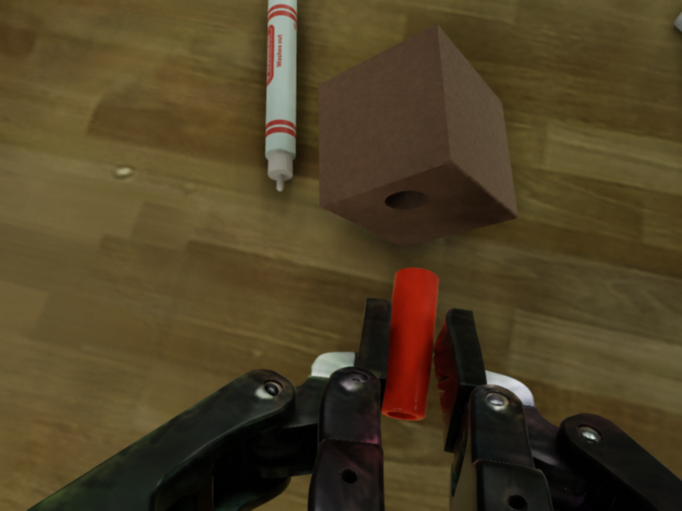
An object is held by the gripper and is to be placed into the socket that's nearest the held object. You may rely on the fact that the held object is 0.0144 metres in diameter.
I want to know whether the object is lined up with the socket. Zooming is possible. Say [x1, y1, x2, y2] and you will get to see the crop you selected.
[170, 80, 550, 460]
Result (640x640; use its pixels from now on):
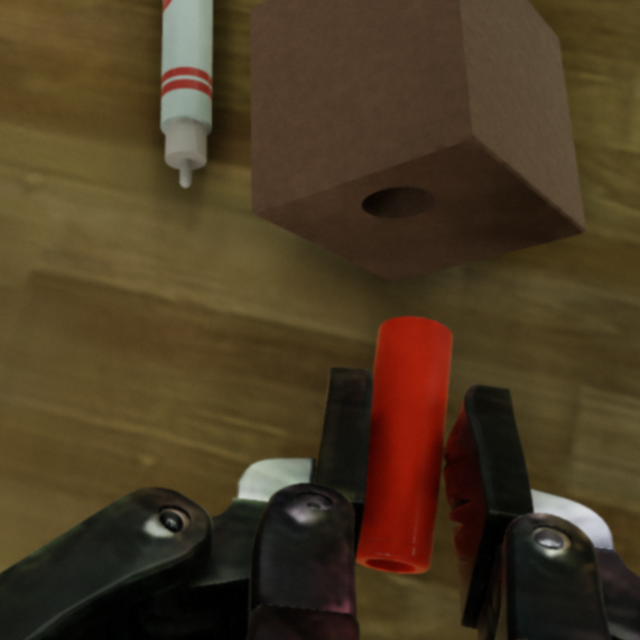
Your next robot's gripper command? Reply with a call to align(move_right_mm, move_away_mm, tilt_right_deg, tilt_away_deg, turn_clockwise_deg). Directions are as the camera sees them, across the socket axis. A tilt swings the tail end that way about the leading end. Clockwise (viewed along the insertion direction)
align(-1.6, -0.3, 9, 10, 0)
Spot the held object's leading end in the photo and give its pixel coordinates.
(415, 332)
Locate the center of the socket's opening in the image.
(398, 203)
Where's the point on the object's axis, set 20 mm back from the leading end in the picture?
(405, 429)
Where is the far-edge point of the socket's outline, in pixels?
(399, 217)
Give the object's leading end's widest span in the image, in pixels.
74 px
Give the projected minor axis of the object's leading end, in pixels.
32 px
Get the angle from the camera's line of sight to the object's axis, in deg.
64°
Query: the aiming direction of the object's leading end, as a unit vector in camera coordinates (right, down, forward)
[0.16, -0.88, 0.45]
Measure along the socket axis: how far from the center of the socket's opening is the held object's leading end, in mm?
28 mm
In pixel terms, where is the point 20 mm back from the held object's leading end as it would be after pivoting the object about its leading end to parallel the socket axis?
(422, 434)
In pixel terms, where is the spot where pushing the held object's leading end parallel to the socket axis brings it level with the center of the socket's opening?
(406, 203)
